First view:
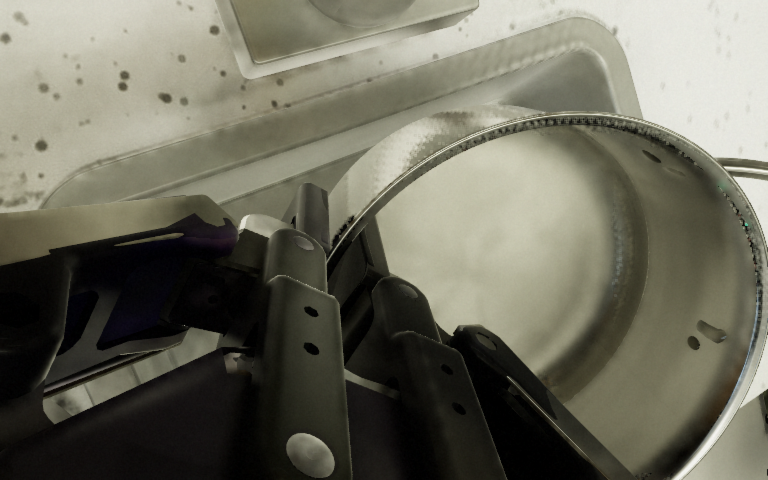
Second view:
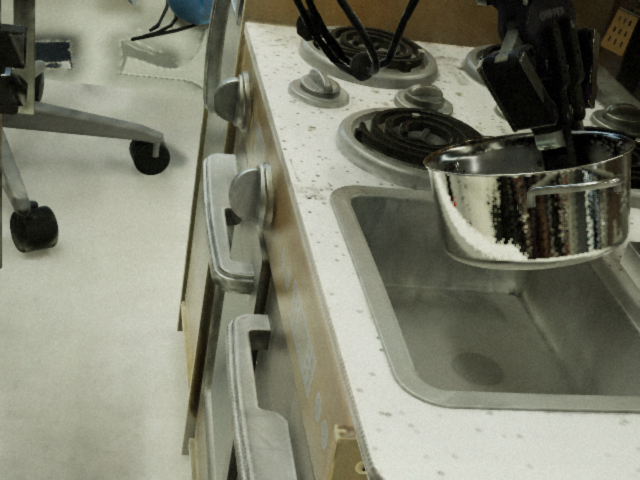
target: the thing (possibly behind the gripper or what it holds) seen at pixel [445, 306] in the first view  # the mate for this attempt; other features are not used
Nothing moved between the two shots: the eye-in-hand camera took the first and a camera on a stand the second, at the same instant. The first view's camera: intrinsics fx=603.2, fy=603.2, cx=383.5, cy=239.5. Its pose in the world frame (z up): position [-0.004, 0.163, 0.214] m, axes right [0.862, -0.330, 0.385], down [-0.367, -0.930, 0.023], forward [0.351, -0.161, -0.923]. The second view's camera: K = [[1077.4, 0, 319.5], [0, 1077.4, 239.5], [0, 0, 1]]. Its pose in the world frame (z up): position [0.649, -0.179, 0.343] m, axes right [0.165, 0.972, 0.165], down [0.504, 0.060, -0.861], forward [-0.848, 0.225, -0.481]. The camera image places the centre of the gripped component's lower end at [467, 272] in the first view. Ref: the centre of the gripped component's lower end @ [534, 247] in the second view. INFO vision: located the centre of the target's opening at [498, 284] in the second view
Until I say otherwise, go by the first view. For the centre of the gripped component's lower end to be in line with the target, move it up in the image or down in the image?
Down

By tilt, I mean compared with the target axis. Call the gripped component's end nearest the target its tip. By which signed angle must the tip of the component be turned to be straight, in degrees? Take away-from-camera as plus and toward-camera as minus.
-7°

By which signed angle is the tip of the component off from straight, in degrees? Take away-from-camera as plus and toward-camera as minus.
+7°

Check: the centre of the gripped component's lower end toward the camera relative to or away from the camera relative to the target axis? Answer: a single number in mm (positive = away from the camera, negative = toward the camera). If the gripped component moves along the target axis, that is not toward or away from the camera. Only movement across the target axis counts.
-10.1

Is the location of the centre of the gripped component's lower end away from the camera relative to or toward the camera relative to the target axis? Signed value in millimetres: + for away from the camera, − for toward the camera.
-10.1
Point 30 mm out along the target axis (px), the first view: [486, 317]
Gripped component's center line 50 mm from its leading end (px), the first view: [525, 344]
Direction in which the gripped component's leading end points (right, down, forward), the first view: [-0.19, -0.34, 0.92]
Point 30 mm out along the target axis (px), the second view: [509, 244]
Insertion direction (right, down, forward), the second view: [-0.16, 0.86, 0.48]
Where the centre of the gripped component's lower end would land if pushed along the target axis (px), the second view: [522, 285]
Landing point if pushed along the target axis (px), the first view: [430, 267]

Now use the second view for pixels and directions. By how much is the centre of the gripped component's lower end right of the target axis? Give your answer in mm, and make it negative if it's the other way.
15.4

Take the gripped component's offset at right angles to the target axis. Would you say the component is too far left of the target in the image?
No

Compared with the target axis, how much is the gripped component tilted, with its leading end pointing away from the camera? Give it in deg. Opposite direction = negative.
-9
